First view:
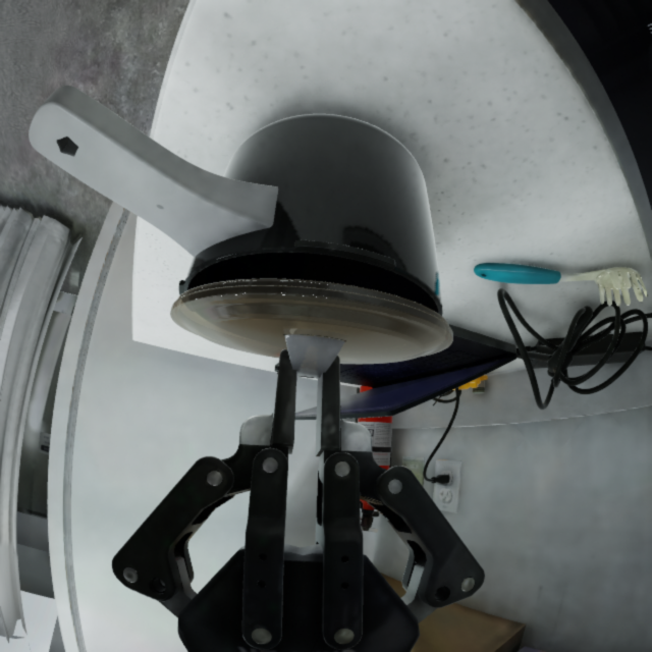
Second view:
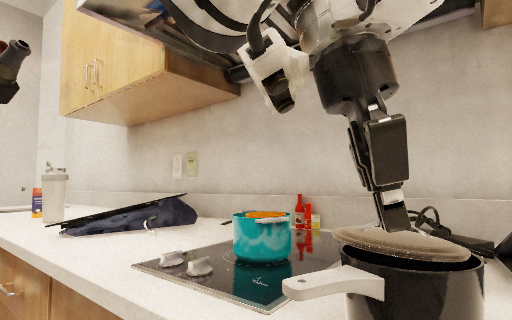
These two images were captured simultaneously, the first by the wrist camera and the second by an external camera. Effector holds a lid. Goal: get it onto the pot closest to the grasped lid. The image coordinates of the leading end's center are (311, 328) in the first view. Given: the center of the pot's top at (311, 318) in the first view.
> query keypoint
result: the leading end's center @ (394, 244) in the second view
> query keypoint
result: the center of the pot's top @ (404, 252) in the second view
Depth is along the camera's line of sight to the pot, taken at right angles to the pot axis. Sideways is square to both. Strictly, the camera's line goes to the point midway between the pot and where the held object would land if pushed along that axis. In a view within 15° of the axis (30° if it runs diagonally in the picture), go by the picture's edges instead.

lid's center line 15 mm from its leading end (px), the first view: (308, 364)
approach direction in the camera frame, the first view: [0.08, -0.94, 0.33]
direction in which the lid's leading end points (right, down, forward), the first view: [0.08, -0.97, 0.23]
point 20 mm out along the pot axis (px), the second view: (403, 230)
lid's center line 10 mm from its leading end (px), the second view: (394, 233)
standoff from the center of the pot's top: 7.2 mm
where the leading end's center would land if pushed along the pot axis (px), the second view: (394, 251)
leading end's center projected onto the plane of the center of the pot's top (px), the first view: (313, 311)

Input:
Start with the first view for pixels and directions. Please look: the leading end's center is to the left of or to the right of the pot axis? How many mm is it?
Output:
0.4 mm right
